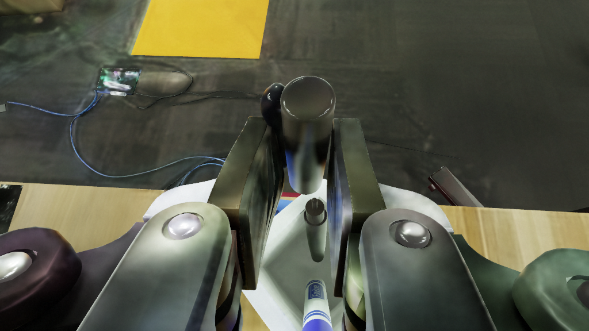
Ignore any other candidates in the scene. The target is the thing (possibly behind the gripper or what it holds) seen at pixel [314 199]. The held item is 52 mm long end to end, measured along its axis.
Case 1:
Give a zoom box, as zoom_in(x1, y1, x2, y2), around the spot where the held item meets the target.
zoom_in(250, 130, 350, 230)
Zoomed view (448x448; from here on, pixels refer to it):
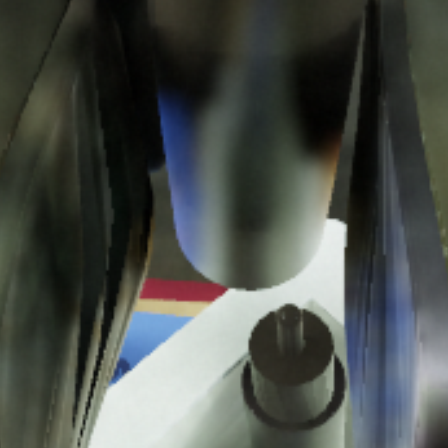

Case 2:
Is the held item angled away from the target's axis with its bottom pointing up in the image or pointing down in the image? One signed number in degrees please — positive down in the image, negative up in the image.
+1

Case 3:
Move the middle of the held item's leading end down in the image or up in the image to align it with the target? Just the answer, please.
Down
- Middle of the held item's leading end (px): (249, 220)
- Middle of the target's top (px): (289, 313)
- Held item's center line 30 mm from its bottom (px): (252, 60)
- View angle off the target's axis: 14°

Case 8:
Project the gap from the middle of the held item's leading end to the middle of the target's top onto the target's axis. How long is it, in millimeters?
Hard to tell from nearly end-on: probably 15 to 29 mm. A side view would settle it.
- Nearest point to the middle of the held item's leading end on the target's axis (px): (295, 241)
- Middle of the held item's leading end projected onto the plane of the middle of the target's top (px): (252, 295)
